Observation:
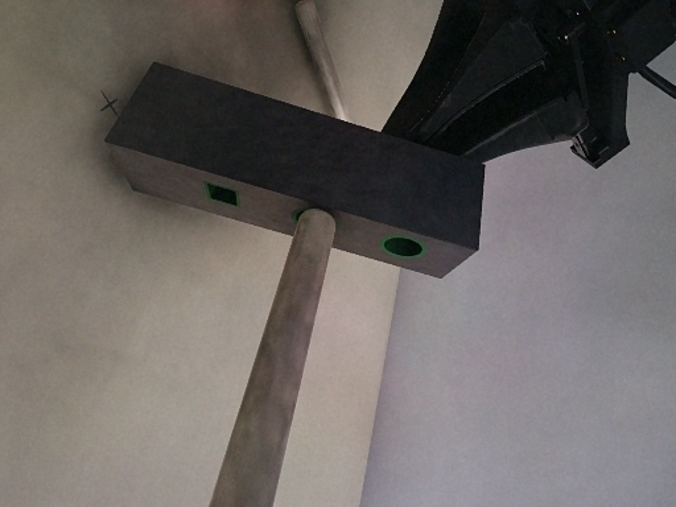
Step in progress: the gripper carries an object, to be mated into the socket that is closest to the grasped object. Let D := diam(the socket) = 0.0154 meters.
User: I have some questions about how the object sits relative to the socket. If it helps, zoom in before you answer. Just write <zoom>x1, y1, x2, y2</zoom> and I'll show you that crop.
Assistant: <zoom>200, 190, 380, 370</zoom>
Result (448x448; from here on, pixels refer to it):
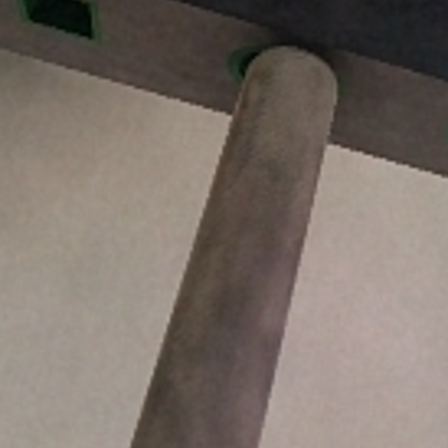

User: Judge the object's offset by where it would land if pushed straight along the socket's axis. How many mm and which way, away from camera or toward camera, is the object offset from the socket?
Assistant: 5.2 mm toward the camera.

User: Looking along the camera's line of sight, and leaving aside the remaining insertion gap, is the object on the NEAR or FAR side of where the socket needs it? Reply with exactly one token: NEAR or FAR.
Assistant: NEAR

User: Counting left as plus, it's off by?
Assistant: -1.3 mm

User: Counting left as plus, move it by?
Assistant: 1.3 mm

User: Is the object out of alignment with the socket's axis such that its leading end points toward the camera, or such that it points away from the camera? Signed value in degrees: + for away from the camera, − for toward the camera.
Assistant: +14
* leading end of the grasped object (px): (295, 72)
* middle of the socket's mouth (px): (284, 78)
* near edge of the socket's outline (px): (291, 55)
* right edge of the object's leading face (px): (337, 84)
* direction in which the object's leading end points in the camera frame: [0.16, -0.77, 0.62]
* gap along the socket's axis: 1.3 mm
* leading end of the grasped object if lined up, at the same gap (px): (282, 85)
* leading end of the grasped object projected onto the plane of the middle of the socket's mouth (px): (297, 65)
